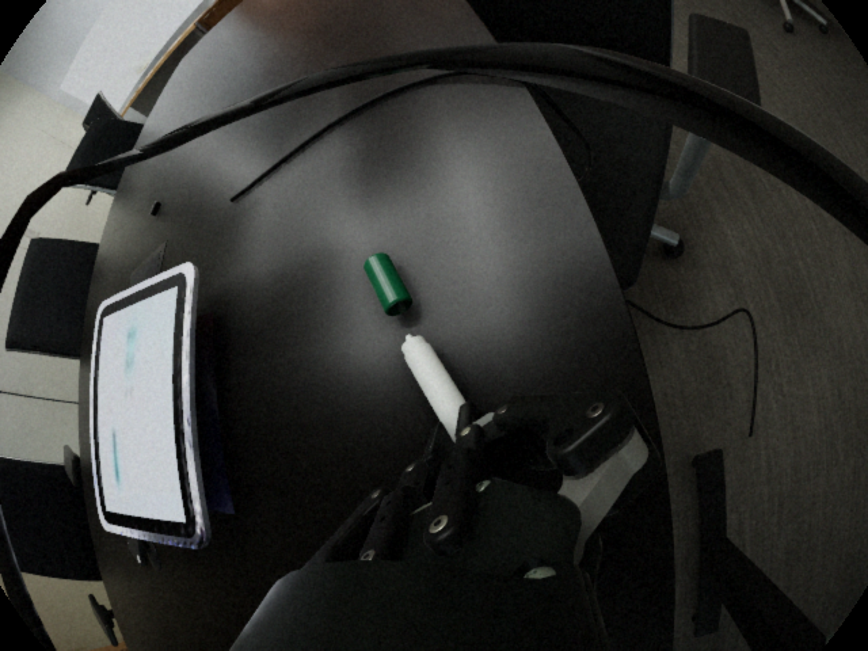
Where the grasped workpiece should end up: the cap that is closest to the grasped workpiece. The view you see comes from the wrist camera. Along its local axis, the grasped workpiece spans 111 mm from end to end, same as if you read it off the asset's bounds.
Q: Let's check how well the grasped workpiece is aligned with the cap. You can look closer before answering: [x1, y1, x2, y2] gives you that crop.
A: [340, 270, 500, 430]
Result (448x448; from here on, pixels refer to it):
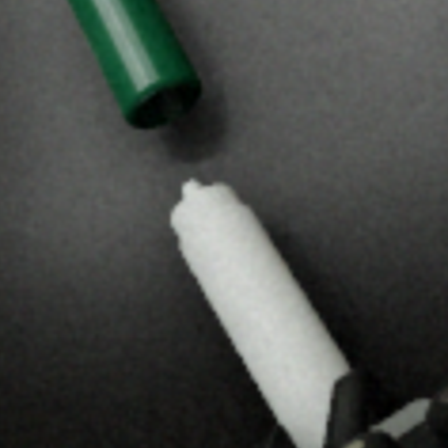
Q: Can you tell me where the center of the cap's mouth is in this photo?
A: (166, 106)
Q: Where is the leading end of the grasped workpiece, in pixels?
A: (188, 182)
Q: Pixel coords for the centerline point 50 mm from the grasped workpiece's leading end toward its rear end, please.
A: (304, 378)
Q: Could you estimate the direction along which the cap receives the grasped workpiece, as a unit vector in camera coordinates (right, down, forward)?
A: [-0.45, -0.81, 0.38]
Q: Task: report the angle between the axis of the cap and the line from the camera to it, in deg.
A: 63 degrees
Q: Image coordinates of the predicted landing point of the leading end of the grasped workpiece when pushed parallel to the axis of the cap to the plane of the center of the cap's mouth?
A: (152, 114)
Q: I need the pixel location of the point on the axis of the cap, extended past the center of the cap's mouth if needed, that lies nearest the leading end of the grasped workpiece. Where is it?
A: (201, 175)
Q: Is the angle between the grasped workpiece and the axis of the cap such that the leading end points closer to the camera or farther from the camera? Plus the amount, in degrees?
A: farther, 7 degrees
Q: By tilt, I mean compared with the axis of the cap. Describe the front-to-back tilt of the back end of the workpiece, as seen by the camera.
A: Leaning toward the camera
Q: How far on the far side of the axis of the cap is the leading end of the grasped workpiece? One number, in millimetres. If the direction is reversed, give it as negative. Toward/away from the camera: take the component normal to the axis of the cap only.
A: 0.1
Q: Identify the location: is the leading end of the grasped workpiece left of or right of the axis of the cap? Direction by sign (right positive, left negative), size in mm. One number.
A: -3.3
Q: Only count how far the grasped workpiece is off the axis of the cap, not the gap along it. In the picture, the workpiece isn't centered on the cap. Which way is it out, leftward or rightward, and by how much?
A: Leftward, 3.3 mm
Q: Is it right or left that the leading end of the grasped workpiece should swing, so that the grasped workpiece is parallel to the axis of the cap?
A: right
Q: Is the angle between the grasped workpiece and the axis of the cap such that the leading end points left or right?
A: left
